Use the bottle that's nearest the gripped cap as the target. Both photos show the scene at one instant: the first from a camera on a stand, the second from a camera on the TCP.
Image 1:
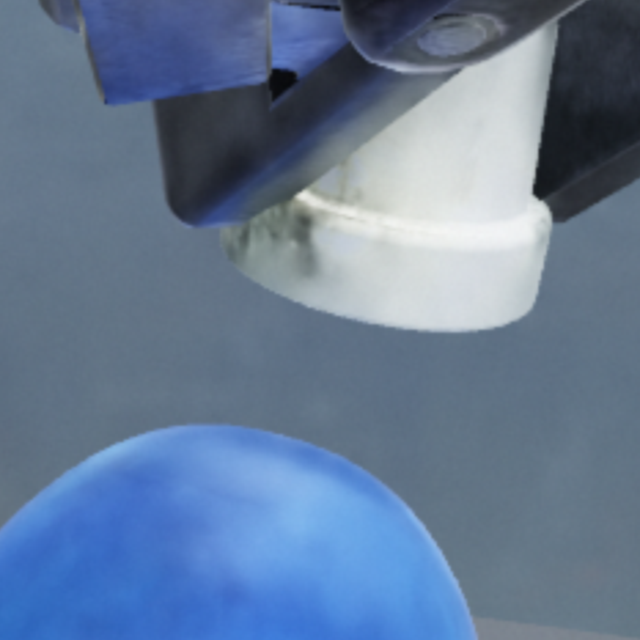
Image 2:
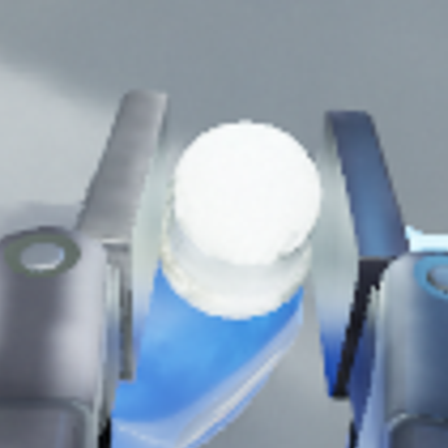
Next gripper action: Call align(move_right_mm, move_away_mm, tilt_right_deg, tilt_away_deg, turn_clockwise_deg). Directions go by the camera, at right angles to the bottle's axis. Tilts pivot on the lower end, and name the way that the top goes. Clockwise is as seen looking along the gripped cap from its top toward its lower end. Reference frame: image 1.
align(-7.5, -9.0, 0, 5, 0)
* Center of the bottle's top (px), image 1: x=243, y=450
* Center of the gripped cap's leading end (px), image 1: x=376, y=269
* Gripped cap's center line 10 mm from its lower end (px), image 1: x=401, y=150
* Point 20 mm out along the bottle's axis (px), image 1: x=290, y=200
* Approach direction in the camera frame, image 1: [-0.19, 0.96, 0.18]
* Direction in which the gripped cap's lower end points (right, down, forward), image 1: [-0.19, 0.95, 0.26]
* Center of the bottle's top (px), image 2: x=162, y=278
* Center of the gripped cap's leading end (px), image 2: x=236, y=238
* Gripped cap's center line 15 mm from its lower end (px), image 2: x=242, y=212
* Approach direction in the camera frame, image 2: [-0.12, 0.29, 0.95]
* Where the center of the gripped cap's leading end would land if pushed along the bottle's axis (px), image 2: x=228, y=263
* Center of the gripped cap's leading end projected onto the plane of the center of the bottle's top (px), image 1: x=344, y=431
